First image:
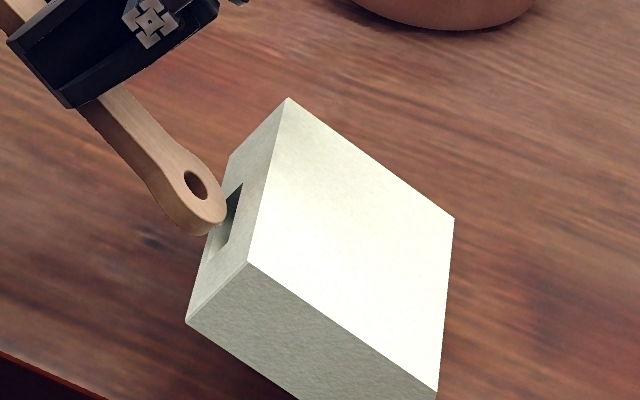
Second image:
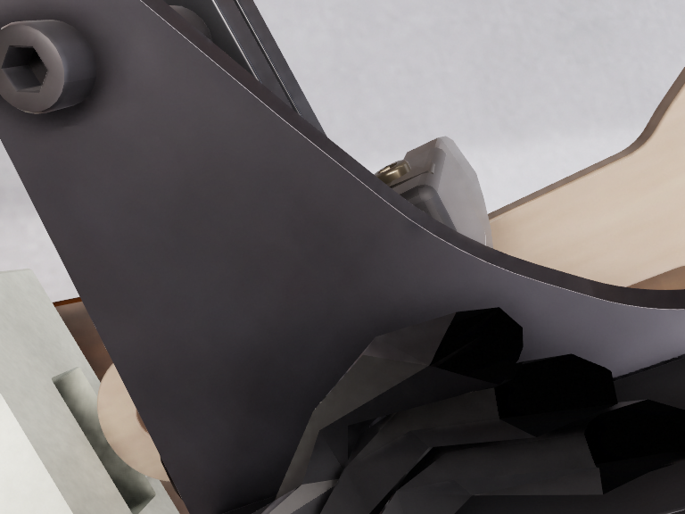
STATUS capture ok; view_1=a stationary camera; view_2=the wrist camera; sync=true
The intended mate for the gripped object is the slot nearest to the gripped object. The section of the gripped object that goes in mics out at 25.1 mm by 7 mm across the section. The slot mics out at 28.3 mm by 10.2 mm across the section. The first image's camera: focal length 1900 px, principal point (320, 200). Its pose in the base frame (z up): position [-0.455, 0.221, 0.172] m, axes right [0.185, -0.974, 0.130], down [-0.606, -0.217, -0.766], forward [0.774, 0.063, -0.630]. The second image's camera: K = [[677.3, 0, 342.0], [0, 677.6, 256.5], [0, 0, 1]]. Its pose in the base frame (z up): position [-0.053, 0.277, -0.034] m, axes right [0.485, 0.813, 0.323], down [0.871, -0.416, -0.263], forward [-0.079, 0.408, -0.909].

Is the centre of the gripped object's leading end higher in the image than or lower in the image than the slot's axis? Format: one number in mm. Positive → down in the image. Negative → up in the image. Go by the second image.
-0.3
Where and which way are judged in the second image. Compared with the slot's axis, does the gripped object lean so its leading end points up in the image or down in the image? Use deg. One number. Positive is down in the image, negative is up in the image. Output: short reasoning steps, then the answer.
Leading end at (115, 430)
50 mm back along its center line: (356, 330)
If it were straight, that would be at (346, 290)
The difference has a component of 37.6 px down in the image
At about 5.93 px/mm, that's 37.6 / 5.93 = 6.3 mm
Its tail end leans asin(6.3 / 50) = 7° that way, so its leading end points up in the image
Answer: -7
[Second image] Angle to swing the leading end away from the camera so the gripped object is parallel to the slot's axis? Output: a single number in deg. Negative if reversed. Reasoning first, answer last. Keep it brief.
If it were straight, the gripped object would be seen about 61° from end-on
It's seen about 52° from end-on
Its tail end leans 61 - 52 = 9° toward the camera, so its leading end points away from the camera
Answer: -9
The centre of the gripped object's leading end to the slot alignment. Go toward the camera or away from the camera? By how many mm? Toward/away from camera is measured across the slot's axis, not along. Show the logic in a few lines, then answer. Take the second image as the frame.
The second image: leading end at (115, 430), slot at (105, 438)
The first image: leading end at (217, 223), slot at (225, 222)
Let g be the gap along the axis, d the offset away from the second image's camera, and s the offset downward in the second image
s ≈ -0.3 mm
In the second image it looks 2.1 mm out along the axis: 0.87 g + 0.5 d = 2.1
In the first image it looks 1.5 mm across the axis (down is positive): 0.8 d - 0.6 s = 1.5
Solving: g = 1.5 mm, d = 1.6 mm
Answer: Toward, 1.6 mm
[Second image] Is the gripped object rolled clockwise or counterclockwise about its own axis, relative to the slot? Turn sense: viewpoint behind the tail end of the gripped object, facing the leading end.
Counterclockwise
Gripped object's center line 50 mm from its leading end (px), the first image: (94, 92)
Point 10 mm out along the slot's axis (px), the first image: (196, 202)
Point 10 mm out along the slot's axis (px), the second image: (150, 411)
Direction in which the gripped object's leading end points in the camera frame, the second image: [-0.88, 0.40, 0.27]
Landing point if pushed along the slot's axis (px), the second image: (109, 434)
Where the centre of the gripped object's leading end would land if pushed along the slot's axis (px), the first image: (221, 226)
